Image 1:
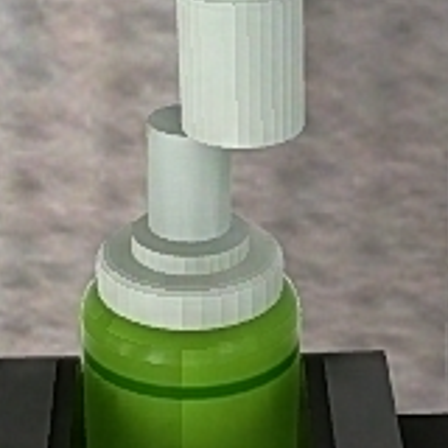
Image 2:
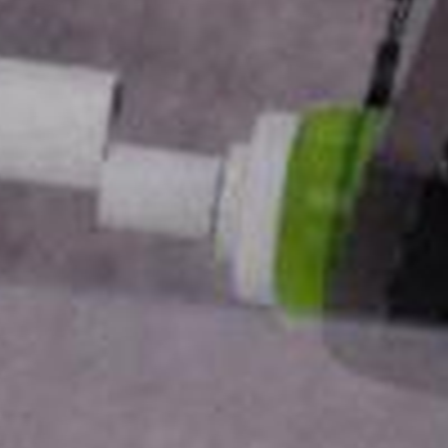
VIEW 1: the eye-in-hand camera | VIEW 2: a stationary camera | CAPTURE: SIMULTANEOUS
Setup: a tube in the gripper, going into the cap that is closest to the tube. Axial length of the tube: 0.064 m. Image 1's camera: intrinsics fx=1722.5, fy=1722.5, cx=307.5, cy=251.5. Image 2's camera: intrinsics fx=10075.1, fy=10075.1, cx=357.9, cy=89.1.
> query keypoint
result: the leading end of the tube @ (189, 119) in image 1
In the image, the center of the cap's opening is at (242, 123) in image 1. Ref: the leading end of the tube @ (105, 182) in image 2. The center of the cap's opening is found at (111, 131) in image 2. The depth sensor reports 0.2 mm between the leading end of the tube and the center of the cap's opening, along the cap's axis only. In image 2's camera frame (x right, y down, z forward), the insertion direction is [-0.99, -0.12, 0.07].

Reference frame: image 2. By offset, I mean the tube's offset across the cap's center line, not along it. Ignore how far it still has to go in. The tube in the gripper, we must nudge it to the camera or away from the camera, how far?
Away from the camera, 1.7 mm.
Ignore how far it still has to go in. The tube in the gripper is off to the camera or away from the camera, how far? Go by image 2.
To the camera, 1.7 mm.
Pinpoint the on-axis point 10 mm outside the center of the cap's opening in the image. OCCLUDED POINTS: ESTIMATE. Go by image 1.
(245, 243)
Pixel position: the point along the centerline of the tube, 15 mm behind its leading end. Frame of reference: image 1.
(191, 293)
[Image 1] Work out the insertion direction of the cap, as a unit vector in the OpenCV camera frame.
[-0.01, -0.89, -0.45]
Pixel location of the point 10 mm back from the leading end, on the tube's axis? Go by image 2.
(233, 202)
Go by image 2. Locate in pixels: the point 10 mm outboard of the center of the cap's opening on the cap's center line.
(239, 147)
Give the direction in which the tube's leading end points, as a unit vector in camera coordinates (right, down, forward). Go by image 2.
[-0.99, -0.15, 0.08]
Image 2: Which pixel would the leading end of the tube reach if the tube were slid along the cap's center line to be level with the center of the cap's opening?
(103, 182)
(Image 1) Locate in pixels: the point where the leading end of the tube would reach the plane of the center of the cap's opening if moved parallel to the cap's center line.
(189, 117)
